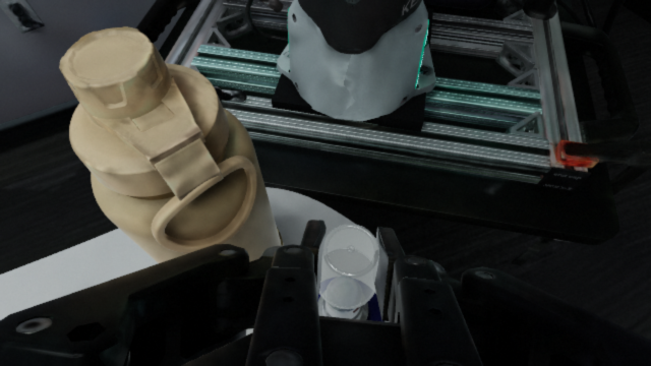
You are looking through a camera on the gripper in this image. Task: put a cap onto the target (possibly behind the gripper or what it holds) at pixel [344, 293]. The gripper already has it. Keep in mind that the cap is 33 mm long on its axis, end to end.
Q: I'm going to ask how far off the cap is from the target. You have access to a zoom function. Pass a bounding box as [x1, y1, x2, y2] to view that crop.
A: [310, 230, 420, 340]
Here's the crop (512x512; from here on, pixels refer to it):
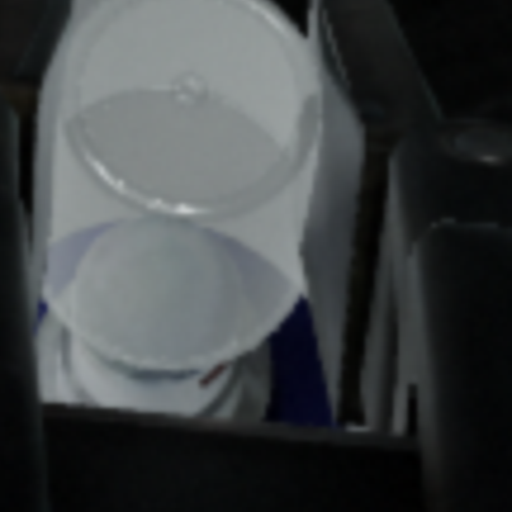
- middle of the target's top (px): (158, 296)
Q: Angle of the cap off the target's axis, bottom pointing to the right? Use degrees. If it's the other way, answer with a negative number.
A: -1
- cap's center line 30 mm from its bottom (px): (187, 104)
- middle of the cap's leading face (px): (168, 222)
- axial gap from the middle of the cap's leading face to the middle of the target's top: 18.3 mm
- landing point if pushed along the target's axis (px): (161, 278)
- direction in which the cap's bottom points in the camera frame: [-0.01, 0.52, 0.85]
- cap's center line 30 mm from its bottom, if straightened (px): (181, 104)
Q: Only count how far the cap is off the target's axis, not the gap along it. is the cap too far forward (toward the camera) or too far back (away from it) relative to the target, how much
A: too far back, 1.9 mm
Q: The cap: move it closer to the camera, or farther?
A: Closer
